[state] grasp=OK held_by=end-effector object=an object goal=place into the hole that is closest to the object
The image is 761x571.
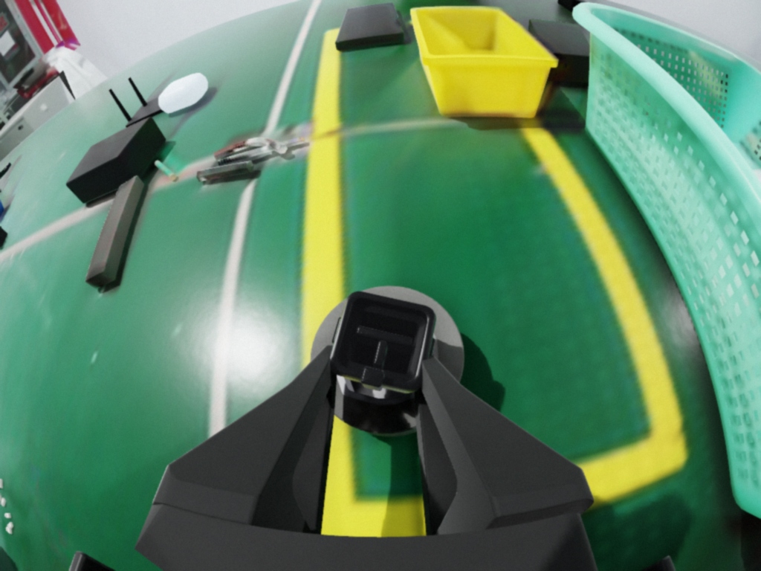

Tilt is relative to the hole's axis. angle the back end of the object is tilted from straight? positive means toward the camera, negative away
+6.5°
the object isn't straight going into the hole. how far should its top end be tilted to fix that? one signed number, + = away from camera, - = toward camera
+6.5°
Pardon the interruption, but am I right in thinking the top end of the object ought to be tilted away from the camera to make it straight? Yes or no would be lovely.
Yes
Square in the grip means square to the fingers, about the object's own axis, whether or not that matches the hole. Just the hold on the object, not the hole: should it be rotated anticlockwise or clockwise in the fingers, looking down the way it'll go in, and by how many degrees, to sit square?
Anticlockwise, 13.3°
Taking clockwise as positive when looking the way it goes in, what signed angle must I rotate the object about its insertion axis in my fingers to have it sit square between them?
-13.3°
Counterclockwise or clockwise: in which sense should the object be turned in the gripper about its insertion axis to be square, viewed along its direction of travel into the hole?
Counterclockwise
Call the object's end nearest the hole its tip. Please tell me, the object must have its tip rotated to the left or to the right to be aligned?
To the right.
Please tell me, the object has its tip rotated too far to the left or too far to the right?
Too far to the left.
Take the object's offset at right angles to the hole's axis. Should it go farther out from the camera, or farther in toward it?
Farther out from the camera, 1 mm.
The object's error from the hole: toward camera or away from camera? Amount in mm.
Toward camera, 1 mm.
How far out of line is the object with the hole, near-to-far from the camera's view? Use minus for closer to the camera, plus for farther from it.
-1 mm
